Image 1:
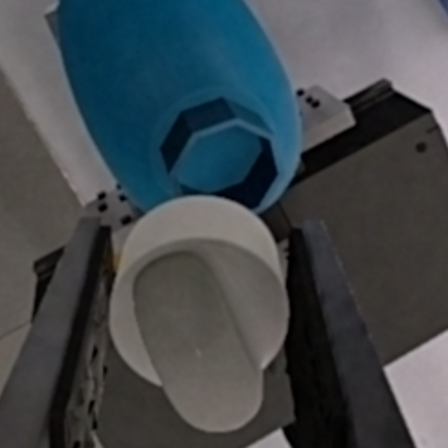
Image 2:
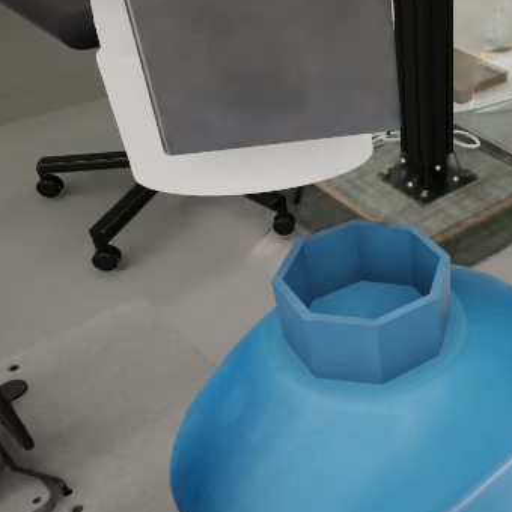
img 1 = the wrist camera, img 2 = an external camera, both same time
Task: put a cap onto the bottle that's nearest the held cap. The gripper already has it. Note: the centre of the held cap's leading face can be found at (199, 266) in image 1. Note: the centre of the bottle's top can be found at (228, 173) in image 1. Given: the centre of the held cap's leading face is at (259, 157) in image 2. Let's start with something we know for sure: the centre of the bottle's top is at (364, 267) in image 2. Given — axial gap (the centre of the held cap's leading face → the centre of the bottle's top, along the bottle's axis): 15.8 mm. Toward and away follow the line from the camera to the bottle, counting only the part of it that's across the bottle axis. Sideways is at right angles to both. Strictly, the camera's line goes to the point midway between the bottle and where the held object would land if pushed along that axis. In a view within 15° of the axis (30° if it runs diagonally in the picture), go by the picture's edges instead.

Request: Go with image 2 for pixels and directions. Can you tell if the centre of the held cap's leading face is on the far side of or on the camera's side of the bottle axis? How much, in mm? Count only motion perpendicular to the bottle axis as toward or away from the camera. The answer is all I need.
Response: far side, 8.8 mm
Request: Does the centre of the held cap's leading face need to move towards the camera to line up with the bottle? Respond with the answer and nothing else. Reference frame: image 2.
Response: yes
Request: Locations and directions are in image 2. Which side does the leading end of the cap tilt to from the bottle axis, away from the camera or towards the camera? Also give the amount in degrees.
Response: towards, 13°
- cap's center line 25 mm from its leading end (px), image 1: (199, 356)
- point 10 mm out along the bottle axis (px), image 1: (241, 196)
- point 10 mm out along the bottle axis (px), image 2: (359, 214)
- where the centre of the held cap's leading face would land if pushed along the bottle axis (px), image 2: (277, 244)
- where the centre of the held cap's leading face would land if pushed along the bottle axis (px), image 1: (183, 223)
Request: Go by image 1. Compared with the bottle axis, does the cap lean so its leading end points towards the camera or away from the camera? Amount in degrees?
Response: away, 6°
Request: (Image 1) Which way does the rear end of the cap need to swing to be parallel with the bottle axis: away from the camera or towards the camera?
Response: away
